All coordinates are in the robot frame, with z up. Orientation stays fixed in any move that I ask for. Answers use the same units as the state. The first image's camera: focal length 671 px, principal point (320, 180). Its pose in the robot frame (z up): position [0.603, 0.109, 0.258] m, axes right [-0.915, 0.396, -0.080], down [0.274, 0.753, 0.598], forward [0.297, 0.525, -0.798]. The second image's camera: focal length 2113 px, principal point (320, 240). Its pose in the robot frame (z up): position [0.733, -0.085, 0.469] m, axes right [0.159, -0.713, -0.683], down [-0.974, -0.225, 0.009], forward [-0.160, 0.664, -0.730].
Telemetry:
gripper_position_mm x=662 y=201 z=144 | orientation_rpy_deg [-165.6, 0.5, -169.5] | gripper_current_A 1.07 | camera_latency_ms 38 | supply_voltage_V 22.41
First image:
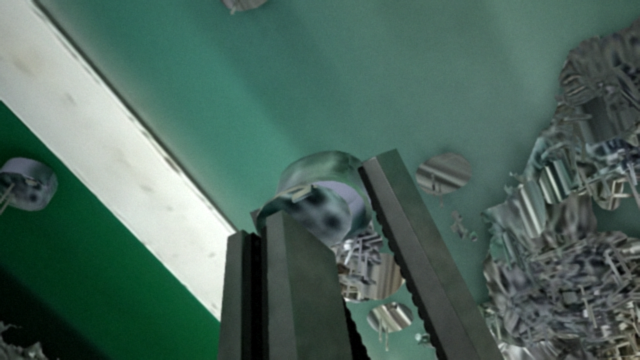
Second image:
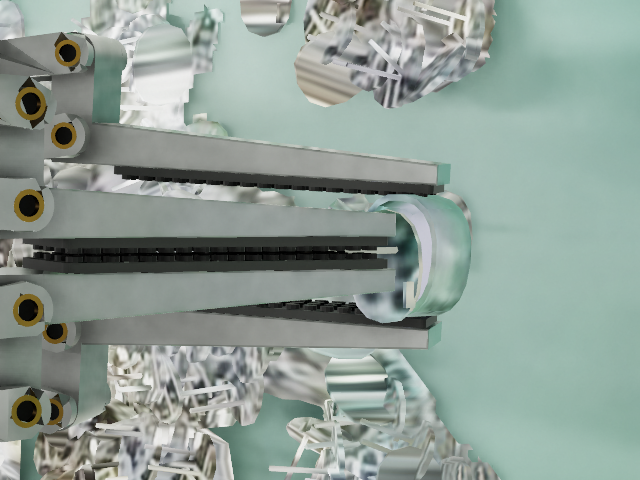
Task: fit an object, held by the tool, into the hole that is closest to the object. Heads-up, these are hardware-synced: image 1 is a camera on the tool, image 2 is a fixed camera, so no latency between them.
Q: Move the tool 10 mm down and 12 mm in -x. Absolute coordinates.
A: x=650 y=201 z=134
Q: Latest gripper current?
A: 1.07 A
